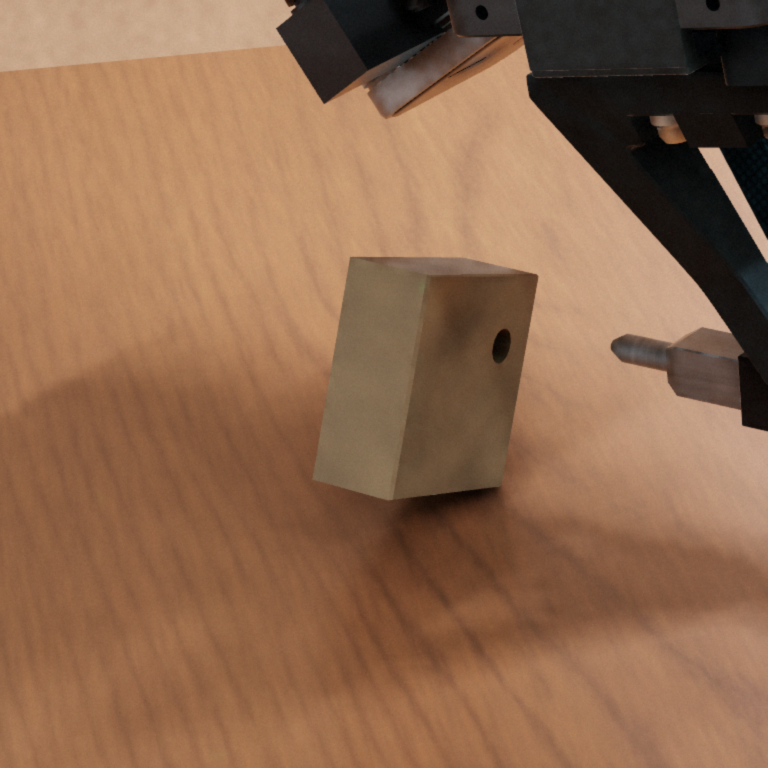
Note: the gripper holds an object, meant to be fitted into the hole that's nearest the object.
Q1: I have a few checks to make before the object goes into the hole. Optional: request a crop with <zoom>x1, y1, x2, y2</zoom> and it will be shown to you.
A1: <zoom>418, 90, 768, 440</zoom>
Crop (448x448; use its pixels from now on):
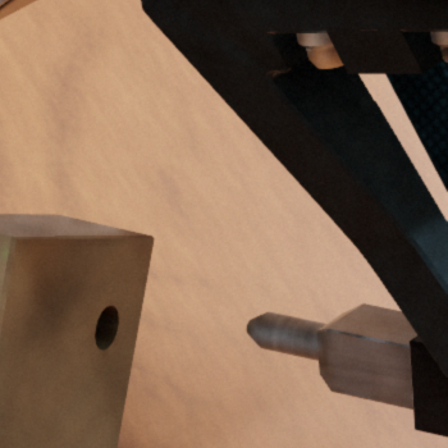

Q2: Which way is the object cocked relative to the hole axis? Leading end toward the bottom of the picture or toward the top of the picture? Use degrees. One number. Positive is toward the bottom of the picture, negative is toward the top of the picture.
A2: +1

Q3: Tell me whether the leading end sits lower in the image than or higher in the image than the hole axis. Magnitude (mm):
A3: higher, 5 mm

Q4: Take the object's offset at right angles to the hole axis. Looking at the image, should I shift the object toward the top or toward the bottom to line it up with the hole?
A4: Shift it toward the bottom of the image.

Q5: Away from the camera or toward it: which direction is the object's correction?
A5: Toward the camera.

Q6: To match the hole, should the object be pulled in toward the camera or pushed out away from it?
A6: Pulled in

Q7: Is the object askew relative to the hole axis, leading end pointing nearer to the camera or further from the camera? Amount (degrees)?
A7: further, 6 deg

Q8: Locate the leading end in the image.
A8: [249, 326]

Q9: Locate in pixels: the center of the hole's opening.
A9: [107, 327]

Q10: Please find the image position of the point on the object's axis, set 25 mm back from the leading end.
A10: [395, 357]

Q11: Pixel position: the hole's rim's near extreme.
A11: [96, 325]

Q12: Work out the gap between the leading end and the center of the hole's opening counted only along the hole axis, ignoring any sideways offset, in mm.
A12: 22 mm

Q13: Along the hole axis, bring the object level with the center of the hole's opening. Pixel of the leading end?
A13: [119, 295]

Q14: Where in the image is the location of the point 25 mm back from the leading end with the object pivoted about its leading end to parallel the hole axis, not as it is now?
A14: [403, 363]
